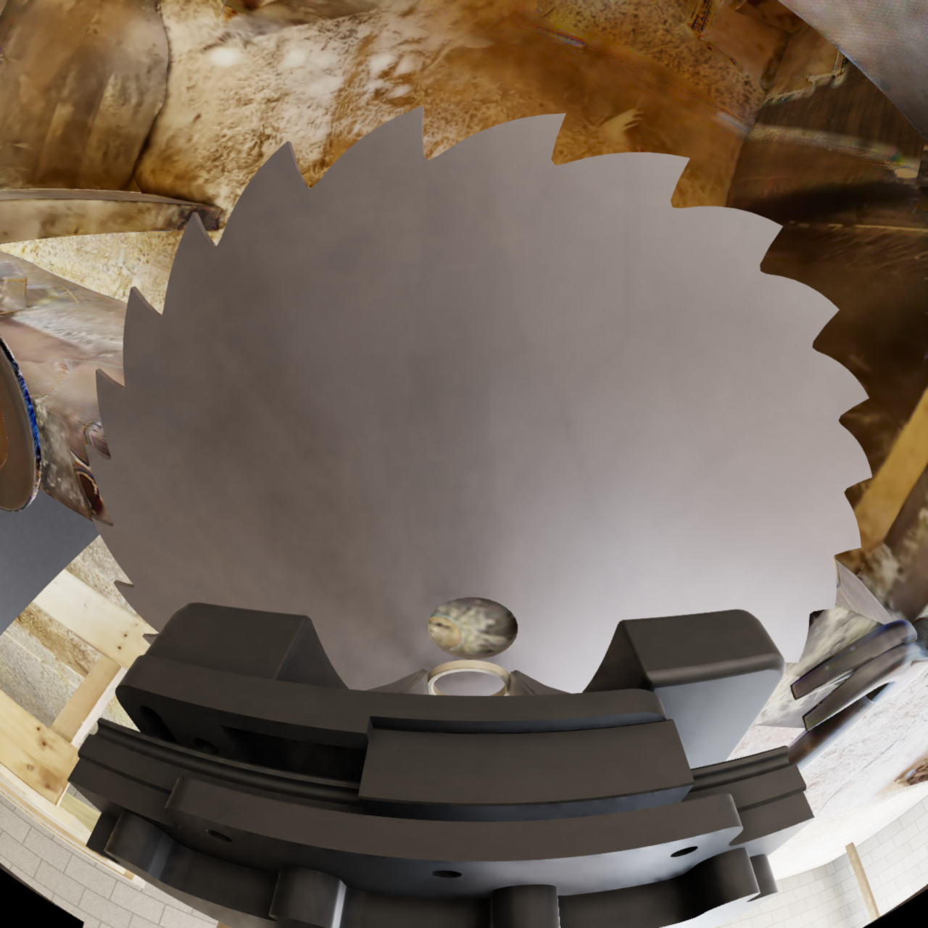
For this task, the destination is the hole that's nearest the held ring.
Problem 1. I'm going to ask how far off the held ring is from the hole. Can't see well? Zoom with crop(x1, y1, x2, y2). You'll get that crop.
crop(390, 540, 570, 720)
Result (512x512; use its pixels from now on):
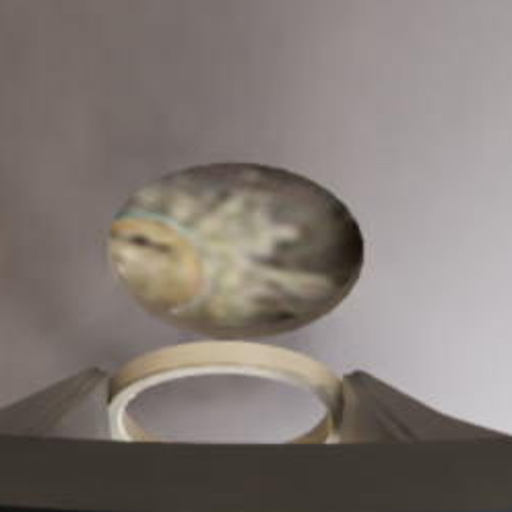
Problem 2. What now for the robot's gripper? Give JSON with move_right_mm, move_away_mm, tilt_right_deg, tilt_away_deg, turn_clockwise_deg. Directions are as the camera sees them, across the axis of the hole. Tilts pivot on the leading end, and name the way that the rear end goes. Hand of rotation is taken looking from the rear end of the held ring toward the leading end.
{"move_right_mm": 0.5, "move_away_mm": -19.8, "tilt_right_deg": -1, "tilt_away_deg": -8, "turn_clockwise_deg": 0}
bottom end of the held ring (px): [225, 403]
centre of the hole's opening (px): [235, 256]
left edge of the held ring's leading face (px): [103, 399]
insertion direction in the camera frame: [0.04, -0.42, 0.91]
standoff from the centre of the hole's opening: 7 mm
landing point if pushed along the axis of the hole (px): [227, 361]
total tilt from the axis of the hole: 8°
